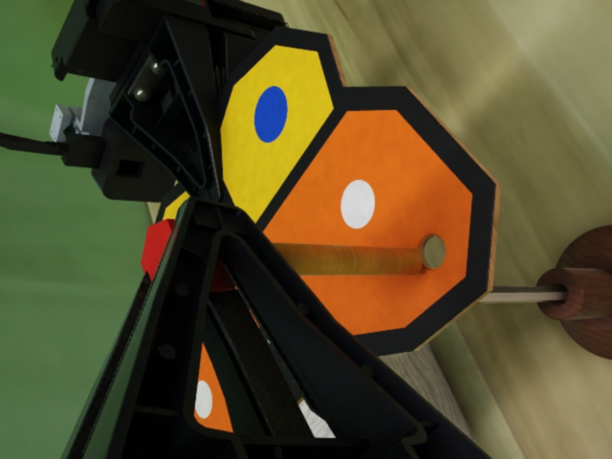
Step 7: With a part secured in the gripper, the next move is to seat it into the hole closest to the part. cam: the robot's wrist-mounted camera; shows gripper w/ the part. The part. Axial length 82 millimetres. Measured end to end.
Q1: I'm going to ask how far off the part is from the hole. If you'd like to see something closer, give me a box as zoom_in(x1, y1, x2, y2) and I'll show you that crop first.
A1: zoom_in(320, 180, 450, 310)
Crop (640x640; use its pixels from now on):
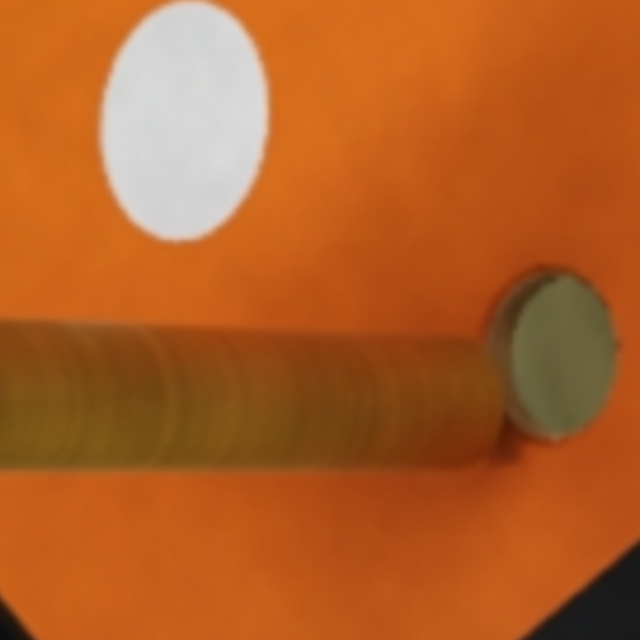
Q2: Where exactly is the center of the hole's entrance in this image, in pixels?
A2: [546, 356]
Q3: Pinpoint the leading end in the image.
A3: [468, 403]
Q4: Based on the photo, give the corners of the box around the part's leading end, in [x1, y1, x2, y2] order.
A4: [417, 335, 521, 471]
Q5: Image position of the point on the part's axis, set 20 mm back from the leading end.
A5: [228, 399]
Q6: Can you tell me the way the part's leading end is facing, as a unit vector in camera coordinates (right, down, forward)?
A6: [0.77, 0.04, 0.64]
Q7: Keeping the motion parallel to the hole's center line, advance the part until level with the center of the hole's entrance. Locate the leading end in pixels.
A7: [495, 403]
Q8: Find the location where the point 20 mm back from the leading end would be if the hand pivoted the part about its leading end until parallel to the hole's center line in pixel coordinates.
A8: [226, 398]
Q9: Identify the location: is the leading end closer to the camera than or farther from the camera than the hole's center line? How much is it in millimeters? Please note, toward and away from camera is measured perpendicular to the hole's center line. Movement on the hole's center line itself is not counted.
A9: 4 mm farther
